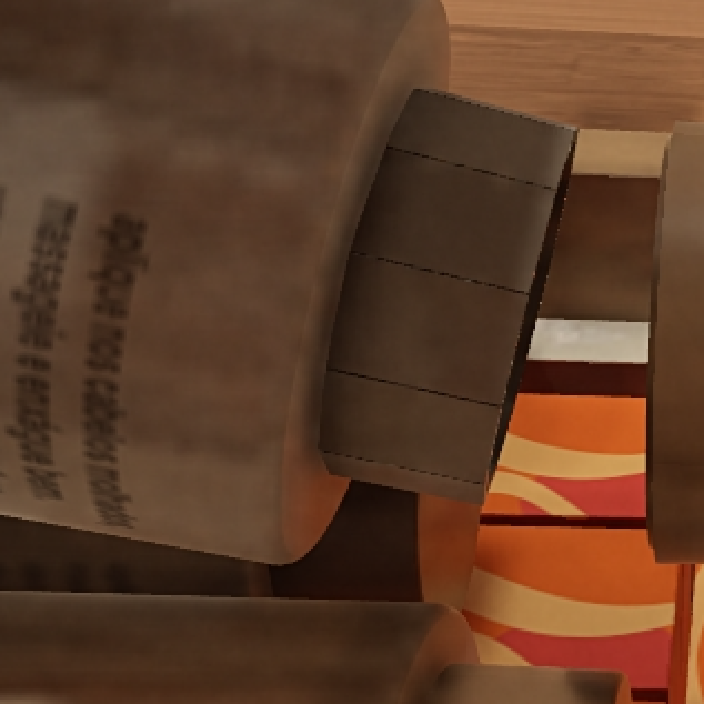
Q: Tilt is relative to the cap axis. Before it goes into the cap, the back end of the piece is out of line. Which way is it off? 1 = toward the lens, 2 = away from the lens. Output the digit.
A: 1

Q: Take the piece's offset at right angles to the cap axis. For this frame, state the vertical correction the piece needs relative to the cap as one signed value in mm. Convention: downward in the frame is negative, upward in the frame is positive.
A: -2 mm

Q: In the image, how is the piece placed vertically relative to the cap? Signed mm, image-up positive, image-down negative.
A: +2 mm

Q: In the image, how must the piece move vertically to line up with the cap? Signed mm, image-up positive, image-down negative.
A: -2 mm

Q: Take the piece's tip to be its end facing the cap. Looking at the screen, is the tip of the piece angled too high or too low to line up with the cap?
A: Too low

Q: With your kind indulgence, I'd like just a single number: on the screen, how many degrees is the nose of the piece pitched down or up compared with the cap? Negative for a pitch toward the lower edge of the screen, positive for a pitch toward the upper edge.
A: -11°
